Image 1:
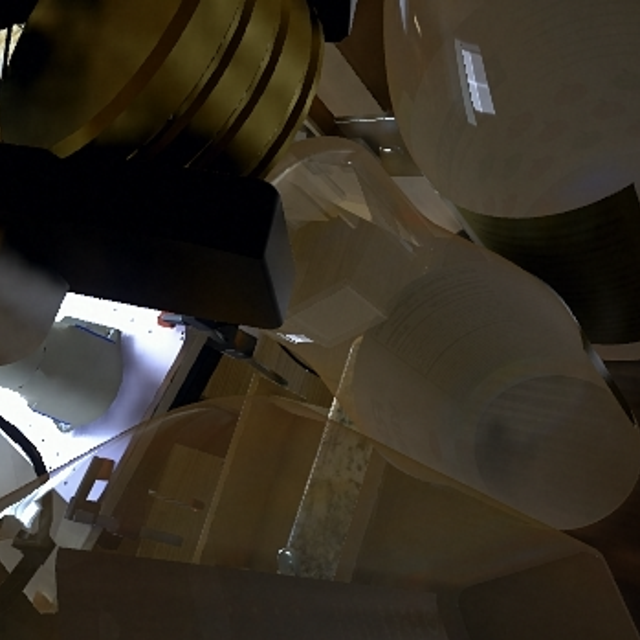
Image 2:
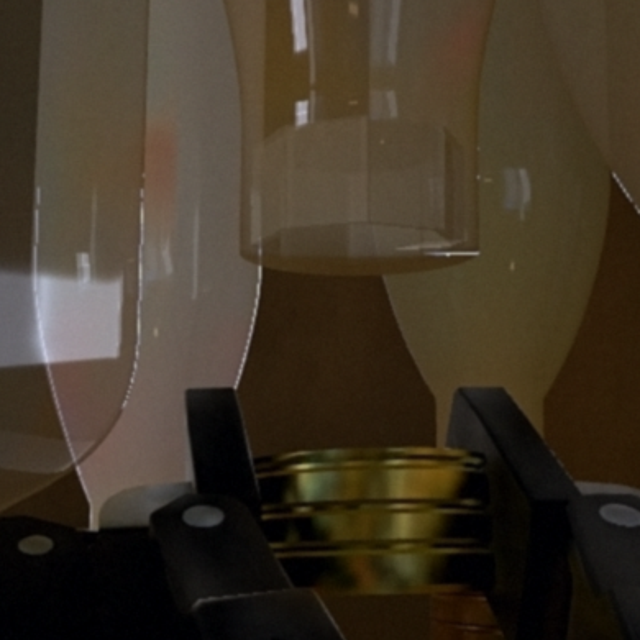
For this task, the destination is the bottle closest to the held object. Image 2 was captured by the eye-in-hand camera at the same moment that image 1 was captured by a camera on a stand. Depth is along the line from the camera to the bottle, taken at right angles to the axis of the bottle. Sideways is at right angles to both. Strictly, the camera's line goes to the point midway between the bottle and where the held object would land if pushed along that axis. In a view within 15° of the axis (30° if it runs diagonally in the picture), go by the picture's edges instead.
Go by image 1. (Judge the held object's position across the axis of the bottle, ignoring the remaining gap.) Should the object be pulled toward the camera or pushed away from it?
pushed
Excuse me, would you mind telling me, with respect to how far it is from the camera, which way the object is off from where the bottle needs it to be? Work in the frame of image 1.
Too near the camera
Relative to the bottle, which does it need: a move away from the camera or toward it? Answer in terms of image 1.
away
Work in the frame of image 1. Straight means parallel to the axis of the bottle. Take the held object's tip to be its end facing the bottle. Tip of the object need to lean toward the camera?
No
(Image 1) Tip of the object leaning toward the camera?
Yes
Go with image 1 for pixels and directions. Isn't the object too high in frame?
Yes
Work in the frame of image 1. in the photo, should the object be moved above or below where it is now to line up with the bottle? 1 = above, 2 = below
2
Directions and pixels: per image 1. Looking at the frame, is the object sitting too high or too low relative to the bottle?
Too high
